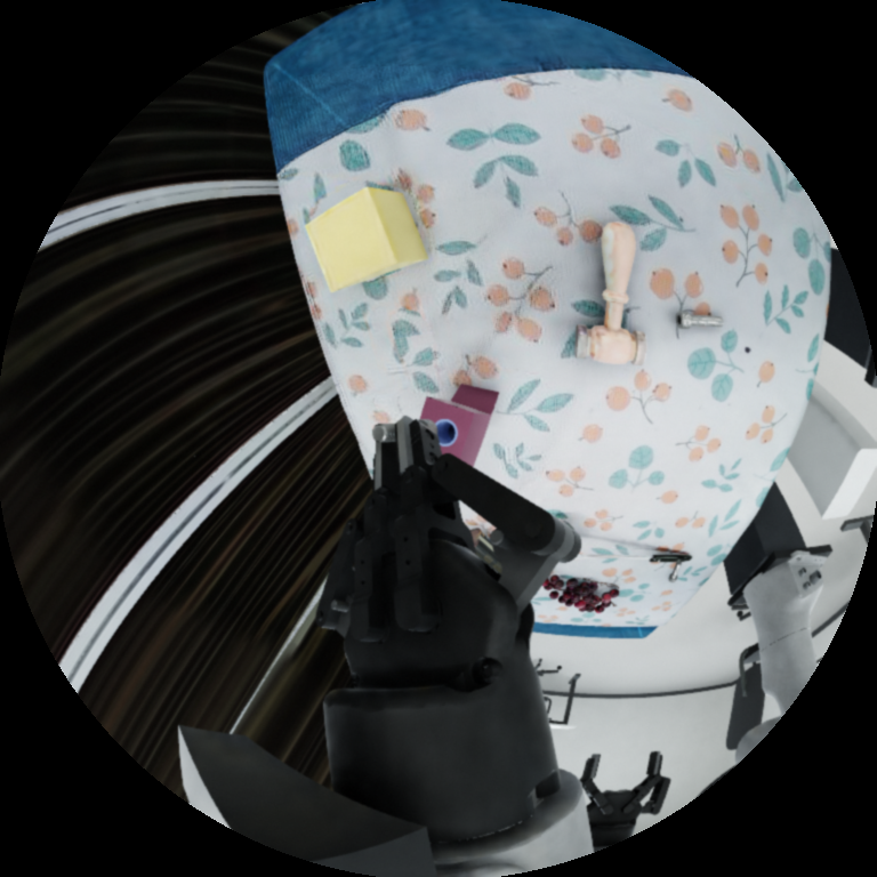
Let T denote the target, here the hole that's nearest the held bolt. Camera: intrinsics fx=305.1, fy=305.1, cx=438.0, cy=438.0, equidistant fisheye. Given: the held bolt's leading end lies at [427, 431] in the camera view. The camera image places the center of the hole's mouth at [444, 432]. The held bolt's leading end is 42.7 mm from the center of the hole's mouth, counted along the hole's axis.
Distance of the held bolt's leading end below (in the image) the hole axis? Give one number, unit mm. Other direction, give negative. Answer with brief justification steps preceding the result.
Leading end at [427, 431], hole at [444, 432]
Gap along the axis ≈ 42.7 mm
Pushed straight in, it lands at [451, 430]
Its miss has a component of 2.0 px up in the image
Scale that way ≈ 1.29 px/mm
Offset = 2.0 / 1.29 = 1.6 mm
Answer: -1.6
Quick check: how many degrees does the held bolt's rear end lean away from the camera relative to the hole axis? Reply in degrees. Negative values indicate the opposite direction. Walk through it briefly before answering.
If it were straight, the held bolt would be seen about 25° from end-on
It's seen about 30° from end-on
Its rear end leans 30 - 25 = 5° away from the camera, so its leading end points towards the camera
Answer: 5
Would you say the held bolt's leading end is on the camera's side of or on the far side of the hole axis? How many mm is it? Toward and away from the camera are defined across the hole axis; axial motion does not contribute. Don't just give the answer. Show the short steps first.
Leading end at [427, 431], hole at [444, 432]
Gap along the axis ≈ 42.7 mm
Pushed straight in, it lands at [451, 430]
Its miss has a component of 6.9 px towards the camera
Scale that way ≈ 1.2 px/mm
Offset = 6.9 / 1.2 = 5.8 mm
Answer: Camera's side, 5.8 mm
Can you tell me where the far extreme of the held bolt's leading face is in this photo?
[417, 432]
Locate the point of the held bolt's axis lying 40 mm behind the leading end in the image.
[389, 432]
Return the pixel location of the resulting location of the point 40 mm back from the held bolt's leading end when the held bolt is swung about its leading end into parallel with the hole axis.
[395, 434]
